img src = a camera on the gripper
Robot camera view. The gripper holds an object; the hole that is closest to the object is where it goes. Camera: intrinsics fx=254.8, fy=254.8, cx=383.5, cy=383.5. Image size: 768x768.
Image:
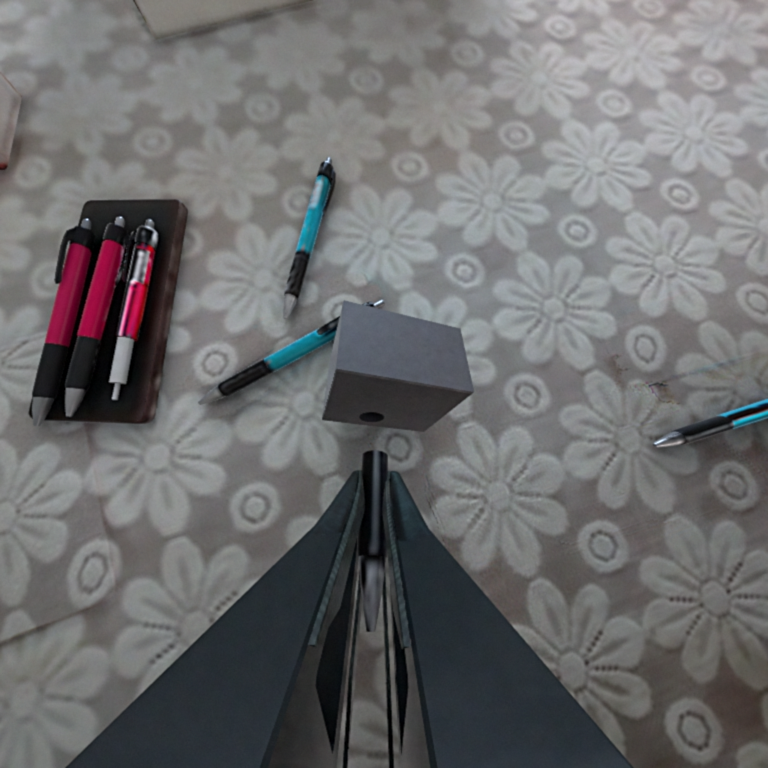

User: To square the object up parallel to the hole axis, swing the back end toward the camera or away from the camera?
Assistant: away
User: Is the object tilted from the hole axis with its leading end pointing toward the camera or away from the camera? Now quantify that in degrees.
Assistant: away, 9°
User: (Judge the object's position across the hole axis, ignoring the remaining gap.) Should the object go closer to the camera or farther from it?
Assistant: Farther
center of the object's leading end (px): [374, 455]
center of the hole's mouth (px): [371, 417]
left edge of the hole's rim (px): [359, 417]
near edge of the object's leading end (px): [375, 450]
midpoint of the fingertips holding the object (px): [373, 486]
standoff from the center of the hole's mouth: 18.7 mm
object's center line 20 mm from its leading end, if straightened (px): [374, 513]
